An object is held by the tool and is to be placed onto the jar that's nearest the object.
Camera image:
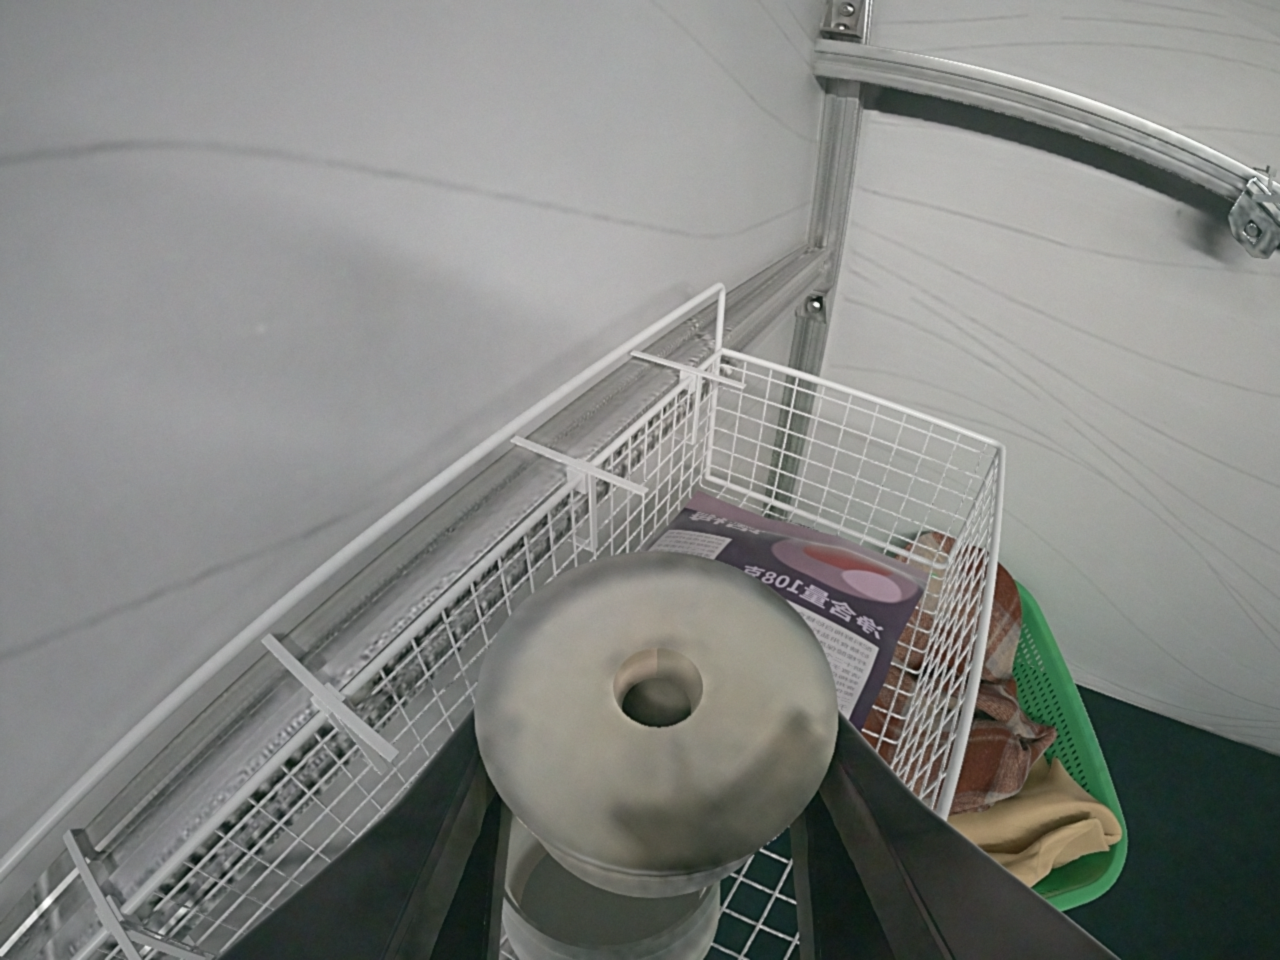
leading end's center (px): [652, 767]
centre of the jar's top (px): [604, 839]
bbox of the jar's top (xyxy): [488, 738, 722, 950]
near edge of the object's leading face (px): [655, 897]
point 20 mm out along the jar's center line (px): [600, 805]
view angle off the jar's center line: 17.2°
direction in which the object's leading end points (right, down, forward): [0.00, 0.71, 0.70]
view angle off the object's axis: 17.7°

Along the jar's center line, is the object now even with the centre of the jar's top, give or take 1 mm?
no
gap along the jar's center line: 12.7 mm
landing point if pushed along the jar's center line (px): [650, 791]

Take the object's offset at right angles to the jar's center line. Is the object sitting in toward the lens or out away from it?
out

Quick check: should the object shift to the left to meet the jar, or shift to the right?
It should shift to the left.

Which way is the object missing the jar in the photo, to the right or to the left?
It's missing it to the right.

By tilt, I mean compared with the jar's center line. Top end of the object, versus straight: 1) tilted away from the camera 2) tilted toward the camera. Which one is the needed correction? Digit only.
1
